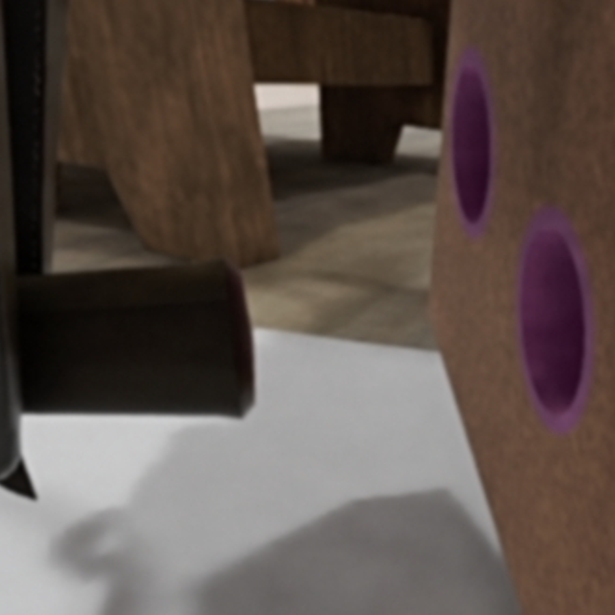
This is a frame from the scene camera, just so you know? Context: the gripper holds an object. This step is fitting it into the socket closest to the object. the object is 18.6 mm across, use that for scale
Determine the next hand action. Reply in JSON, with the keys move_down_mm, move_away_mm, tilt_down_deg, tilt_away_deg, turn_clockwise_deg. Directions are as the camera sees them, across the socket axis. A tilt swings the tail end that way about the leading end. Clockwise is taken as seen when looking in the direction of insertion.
{"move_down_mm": -0.2, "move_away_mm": -4.5, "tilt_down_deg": 1, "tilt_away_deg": 1, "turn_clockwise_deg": 0}
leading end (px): (254, 338)
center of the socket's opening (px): (549, 323)
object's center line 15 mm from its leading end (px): (102, 344)
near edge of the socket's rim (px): (584, 321)
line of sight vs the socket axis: 70°
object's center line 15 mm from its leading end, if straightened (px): (103, 346)
